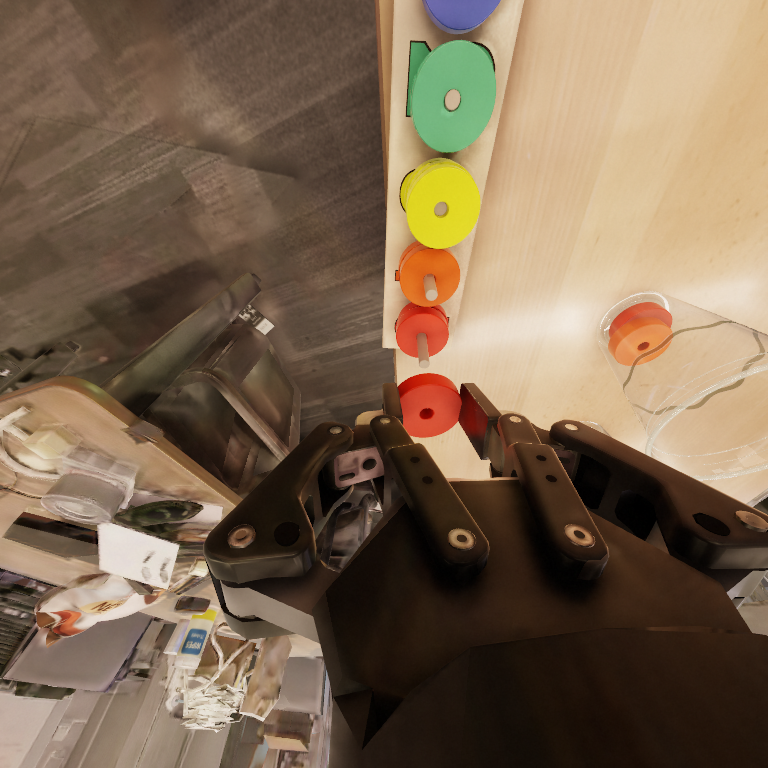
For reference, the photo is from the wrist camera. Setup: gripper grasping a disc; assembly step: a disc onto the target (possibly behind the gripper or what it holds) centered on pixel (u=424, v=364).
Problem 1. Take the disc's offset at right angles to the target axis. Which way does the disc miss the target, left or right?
left
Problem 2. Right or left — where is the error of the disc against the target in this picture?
Left
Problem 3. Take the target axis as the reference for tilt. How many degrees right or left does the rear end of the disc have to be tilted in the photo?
5.9° left.
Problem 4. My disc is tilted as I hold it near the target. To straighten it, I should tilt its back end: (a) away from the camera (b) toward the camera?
a
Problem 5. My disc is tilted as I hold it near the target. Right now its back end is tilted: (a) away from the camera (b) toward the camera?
b
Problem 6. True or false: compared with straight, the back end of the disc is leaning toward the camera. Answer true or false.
true
